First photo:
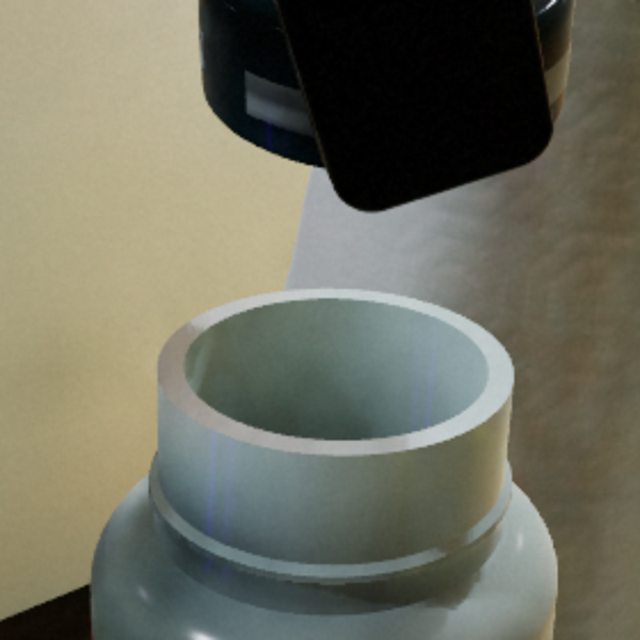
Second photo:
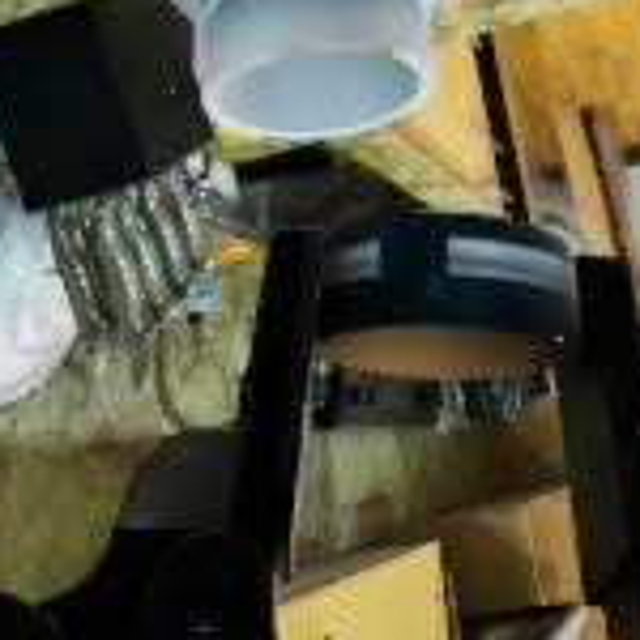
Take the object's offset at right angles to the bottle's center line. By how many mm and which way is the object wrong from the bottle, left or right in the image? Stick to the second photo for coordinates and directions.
15.8 mm right

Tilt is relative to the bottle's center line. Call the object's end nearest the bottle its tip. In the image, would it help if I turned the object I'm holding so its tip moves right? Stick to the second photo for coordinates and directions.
No

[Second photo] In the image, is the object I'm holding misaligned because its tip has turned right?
Yes

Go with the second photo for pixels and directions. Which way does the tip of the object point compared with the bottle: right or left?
Right

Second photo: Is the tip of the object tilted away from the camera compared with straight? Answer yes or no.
yes

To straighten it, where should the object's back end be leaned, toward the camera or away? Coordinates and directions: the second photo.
It should be leaned away from the camera.

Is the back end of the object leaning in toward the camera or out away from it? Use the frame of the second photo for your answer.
toward

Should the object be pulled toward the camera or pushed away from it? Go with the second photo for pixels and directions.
pulled

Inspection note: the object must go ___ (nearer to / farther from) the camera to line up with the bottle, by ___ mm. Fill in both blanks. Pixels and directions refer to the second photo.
Nearer to, 9.2 mm

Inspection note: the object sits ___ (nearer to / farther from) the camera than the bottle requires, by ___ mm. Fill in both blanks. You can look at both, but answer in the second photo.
Farther from, 9.2 mm
